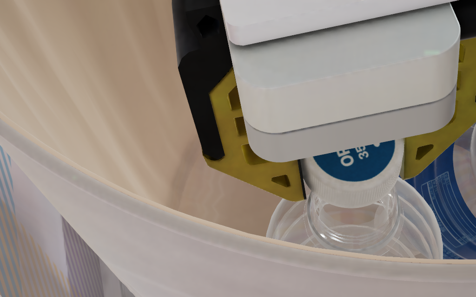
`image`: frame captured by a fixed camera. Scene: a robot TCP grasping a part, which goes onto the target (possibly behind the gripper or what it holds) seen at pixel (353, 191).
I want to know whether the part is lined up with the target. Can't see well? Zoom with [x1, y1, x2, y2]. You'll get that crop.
[250, 87, 460, 297]
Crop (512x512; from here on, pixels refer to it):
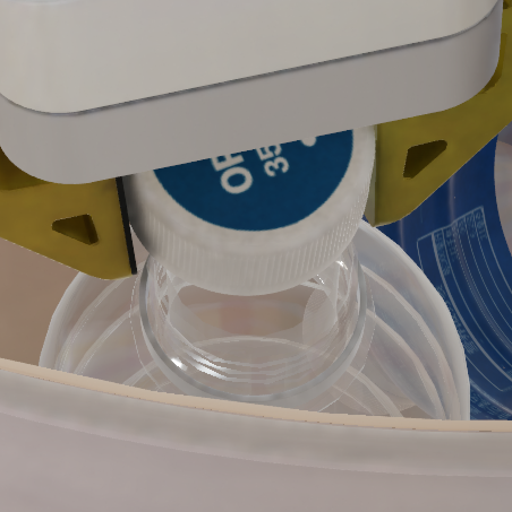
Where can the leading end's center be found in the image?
[243, 180]
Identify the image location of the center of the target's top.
[252, 254]
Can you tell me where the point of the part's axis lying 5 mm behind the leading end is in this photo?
[245, 165]
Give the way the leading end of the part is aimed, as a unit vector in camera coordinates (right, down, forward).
[0.07, 0.38, 0.92]
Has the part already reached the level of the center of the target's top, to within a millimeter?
No
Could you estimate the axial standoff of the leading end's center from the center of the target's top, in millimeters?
13.1 mm
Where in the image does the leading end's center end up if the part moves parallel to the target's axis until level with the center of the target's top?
[243, 225]
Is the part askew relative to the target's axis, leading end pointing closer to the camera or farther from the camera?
Farther
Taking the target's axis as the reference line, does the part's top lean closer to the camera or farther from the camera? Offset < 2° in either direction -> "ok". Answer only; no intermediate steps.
Closer
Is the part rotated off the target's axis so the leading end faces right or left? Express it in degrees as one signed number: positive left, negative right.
+2.2
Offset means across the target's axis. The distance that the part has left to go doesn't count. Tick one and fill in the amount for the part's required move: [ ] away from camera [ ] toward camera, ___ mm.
Toward camera, 4.2 mm
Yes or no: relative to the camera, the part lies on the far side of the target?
Yes
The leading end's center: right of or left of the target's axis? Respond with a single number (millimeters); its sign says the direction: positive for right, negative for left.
-1.2
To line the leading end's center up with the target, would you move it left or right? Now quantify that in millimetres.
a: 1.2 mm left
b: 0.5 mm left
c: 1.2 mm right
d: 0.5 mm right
c
